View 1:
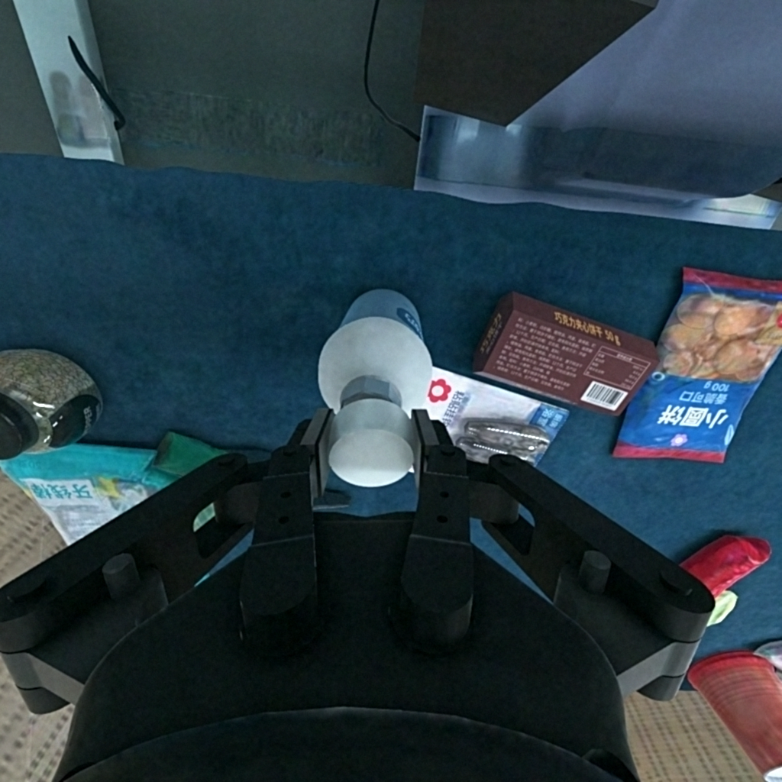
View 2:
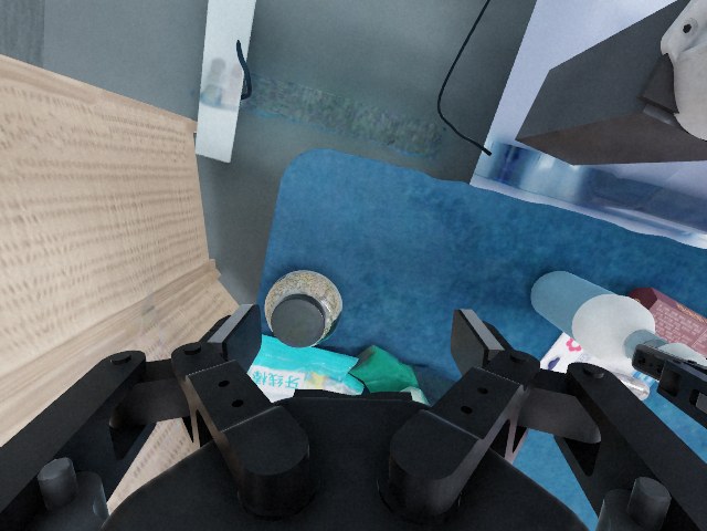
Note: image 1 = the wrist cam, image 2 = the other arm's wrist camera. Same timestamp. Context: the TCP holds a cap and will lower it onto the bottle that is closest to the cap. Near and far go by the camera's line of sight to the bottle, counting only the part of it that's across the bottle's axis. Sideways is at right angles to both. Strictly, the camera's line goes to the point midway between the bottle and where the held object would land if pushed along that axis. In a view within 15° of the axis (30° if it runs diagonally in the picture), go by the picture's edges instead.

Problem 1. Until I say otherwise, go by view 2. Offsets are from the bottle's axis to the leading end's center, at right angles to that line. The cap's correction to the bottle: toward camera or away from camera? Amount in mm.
Toward camera, 2.2 mm.

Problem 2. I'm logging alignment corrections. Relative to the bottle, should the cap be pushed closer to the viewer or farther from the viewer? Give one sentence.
It should be pushed closer to the viewer.

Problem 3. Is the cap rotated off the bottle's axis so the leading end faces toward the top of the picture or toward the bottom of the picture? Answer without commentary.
up

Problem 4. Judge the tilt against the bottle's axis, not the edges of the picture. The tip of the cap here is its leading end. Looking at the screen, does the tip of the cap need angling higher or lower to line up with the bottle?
Lower

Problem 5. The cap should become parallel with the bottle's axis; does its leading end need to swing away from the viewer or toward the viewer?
away

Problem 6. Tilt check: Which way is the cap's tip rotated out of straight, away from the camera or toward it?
The tip is rotated 6.4° toward the camera.
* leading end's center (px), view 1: (372, 430)
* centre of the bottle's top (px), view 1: (368, 418)
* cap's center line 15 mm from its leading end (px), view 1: (371, 455)
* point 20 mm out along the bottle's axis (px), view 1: (364, 443)
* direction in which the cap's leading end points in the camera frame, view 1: [-0.04, -0.60, 0.80]
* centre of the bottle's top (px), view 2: (653, 353)
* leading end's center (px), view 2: (667, 360)
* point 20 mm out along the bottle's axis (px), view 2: (674, 366)
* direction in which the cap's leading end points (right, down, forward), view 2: [-0.01, -0.42, 0.91]
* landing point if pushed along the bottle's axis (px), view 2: (656, 353)
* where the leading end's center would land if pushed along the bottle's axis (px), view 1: (373, 418)

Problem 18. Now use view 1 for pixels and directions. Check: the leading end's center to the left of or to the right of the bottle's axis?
right

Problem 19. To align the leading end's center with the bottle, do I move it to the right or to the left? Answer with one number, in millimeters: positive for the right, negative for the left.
-2.3
